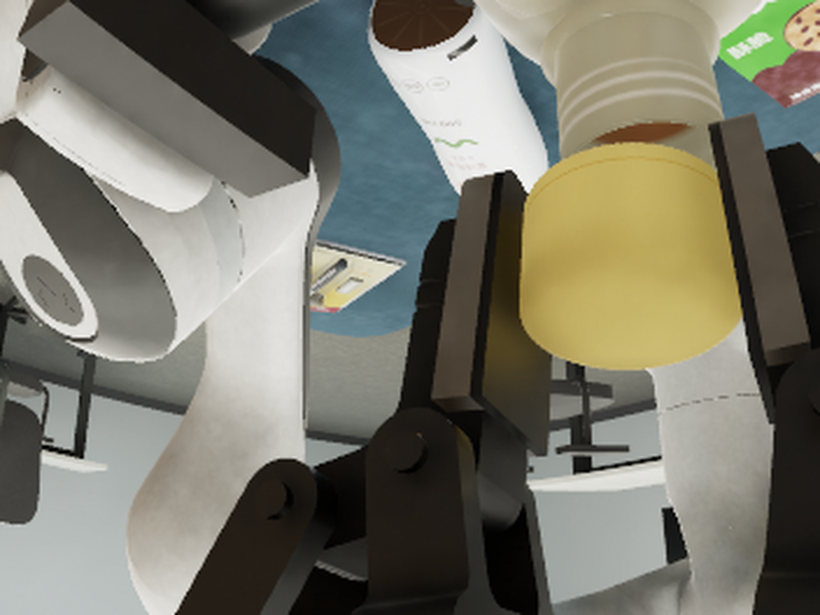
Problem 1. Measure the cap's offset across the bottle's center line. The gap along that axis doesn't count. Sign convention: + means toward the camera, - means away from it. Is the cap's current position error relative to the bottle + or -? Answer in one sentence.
The error is -.

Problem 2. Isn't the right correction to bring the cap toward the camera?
Yes

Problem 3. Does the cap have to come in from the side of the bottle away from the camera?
Yes

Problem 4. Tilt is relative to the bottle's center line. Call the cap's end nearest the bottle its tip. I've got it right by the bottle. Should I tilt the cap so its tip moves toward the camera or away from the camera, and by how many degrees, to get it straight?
Tip toward the camera, 14°

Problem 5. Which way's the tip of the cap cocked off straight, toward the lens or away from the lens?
Away

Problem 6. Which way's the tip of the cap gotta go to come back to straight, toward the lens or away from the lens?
Toward

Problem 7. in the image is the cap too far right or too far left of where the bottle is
too far left

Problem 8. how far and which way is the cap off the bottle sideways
3.7 mm left

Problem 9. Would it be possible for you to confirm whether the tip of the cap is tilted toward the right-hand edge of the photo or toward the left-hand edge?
It is tilted toward the right-hand edge.

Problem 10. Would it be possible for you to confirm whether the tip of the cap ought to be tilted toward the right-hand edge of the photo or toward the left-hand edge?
It ought to be tilted toward the left-hand edge.

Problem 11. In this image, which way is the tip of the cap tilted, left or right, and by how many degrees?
Right, 3 degrees
